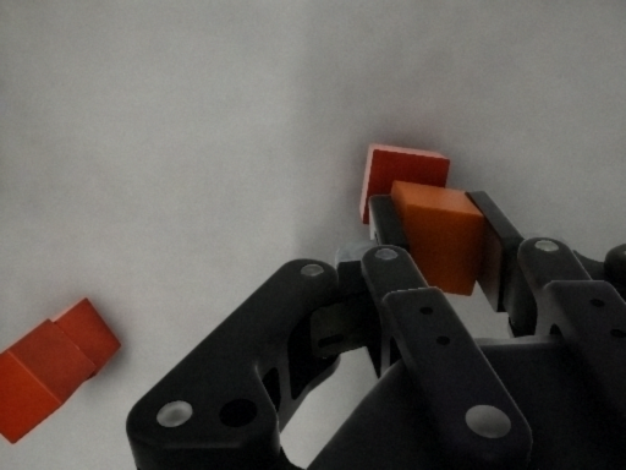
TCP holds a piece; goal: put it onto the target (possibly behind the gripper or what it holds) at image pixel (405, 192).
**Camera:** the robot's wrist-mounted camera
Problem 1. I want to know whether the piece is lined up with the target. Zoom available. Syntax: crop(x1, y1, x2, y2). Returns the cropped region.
crop(250, 60, 520, 330)
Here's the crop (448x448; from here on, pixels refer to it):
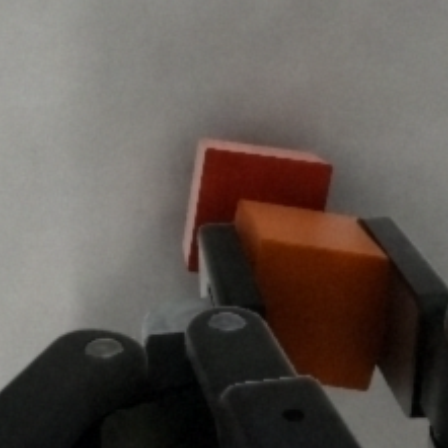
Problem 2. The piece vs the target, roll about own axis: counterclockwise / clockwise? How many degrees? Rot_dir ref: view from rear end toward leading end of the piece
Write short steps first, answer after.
Across its leading end, its midline runs from (224, 258) to (349, 277)
Matched to the target, that would run from (224, 260) to (350, 275)
So it's rolled about 2° clockwise
Final answer: 2 deg clockwise
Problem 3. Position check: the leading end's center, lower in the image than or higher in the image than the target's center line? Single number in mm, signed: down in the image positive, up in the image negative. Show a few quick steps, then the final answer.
Leading end at (287, 268), target at (259, 219)
Gap along the axis ≈ 3.2 mm
Pushed straight on, it lands at (284, 264)
Its miss has a component of 44.9 px down in the image
Scale that way ≈ 4.85 px/mm
Offset = 44.9 / 4.85 = 9.3 mm
Final answer: 9.3
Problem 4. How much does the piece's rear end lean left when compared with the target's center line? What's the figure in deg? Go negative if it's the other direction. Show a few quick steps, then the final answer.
Leading end at (287, 268)
20 mm back along its center line: (309, 306)
If it were straight, that would be at (304, 293)
The difference has a component of 5.4 px right
At about 5.65 px/mm, that's 5.4 / 5.65 = 1.0 mm
Its rear end leans asin(1.0 / 20) = 3° that way, so its leading end points left
Final answer: -3
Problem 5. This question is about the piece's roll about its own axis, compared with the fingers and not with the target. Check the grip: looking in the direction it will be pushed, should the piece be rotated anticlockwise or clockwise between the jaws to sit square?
It should be rotated anticlockwise between the jaws.
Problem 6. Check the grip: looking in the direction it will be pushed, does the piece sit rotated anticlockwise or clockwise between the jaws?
It sits rotated clockwise between the jaws.
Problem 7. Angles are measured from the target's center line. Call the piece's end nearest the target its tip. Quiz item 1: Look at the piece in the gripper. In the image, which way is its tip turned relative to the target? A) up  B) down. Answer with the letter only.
A
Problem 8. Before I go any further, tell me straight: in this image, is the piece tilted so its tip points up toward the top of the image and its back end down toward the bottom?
Yes
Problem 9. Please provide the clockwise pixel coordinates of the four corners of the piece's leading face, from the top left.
(238, 197), (366, 217), (333, 334), (211, 316)
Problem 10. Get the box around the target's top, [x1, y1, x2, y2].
[186, 147, 335, 289]
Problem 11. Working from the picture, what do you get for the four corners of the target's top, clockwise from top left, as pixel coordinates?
(205, 147), (335, 164), (311, 289), (186, 272)
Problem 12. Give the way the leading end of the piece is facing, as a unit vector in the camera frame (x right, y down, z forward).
[0.00, -0.37, 0.93]
